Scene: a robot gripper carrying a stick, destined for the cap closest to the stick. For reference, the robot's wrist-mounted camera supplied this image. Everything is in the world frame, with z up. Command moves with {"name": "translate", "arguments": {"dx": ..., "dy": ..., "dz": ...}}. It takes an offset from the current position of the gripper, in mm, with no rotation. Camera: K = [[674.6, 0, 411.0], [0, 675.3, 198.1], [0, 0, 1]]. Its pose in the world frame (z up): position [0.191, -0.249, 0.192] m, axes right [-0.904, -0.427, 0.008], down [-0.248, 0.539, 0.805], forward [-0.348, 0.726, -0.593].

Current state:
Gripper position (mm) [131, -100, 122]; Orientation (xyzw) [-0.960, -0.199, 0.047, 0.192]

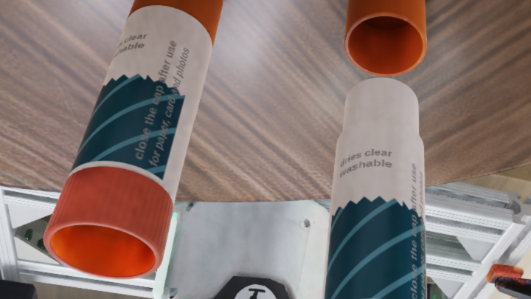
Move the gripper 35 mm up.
{"name": "translate", "arguments": {"dx": 0, "dy": 0, "dz": 35}}
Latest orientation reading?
[-0.960, -0.199, 0.047, 0.192]
